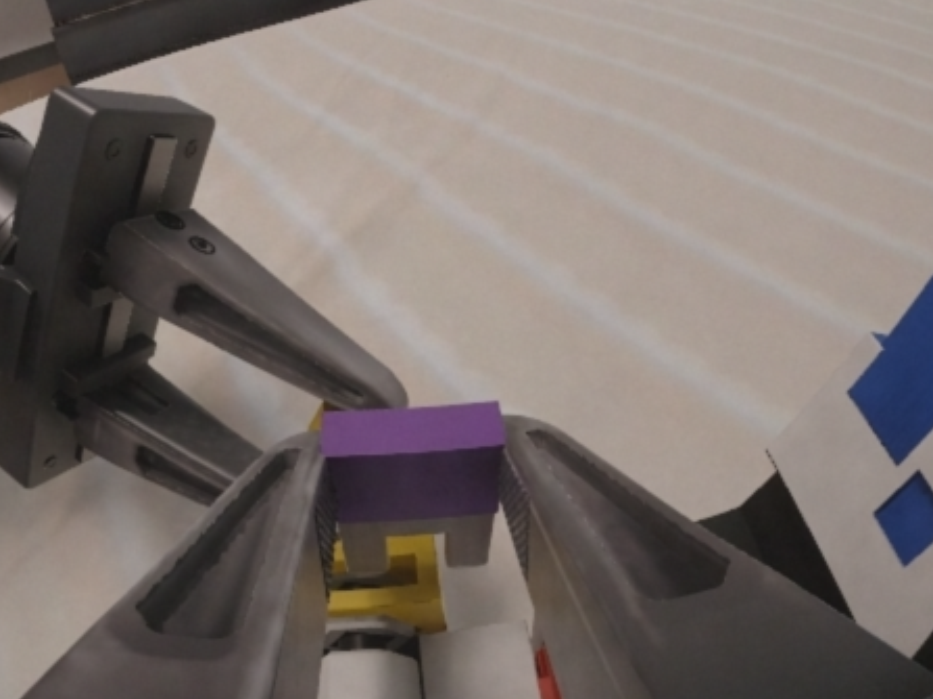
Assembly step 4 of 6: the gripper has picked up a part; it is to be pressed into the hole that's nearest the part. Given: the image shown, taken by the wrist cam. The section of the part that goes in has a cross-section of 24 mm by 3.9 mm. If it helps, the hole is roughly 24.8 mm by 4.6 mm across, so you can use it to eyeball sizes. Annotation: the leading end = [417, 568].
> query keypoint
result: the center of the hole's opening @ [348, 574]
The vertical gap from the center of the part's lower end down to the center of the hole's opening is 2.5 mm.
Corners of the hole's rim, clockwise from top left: [282, 563], [415, 553], [418, 583], [281, 593]
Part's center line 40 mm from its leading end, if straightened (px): [388, 443]
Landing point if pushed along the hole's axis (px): [418, 573]
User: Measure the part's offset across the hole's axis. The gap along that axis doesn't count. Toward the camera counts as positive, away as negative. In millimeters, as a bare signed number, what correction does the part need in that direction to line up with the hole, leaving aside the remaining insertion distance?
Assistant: -3.8
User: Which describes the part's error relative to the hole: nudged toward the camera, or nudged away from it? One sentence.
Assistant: It's nudged toward the camera.
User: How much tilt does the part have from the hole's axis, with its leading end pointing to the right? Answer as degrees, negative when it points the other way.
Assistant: -5
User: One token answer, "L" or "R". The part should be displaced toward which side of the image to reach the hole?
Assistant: L
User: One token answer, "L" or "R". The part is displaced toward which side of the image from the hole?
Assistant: R
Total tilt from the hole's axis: 5°
